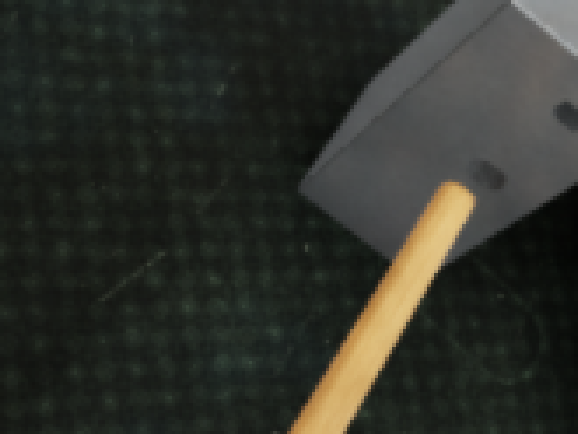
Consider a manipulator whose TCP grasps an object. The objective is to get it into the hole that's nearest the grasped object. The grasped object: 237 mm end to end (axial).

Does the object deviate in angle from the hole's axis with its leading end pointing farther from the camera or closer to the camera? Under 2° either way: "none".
none

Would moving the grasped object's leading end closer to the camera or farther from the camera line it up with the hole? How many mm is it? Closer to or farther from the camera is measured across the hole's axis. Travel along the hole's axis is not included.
7 mm farther
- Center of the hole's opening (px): (486, 174)
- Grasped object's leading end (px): (459, 191)
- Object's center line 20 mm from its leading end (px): (393, 303)
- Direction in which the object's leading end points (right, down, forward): [0.43, -0.74, 0.52]
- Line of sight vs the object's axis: 58.3°
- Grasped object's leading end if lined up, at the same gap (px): (458, 221)
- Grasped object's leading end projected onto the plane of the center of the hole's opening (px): (488, 144)
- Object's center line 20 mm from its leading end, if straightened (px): (391, 302)
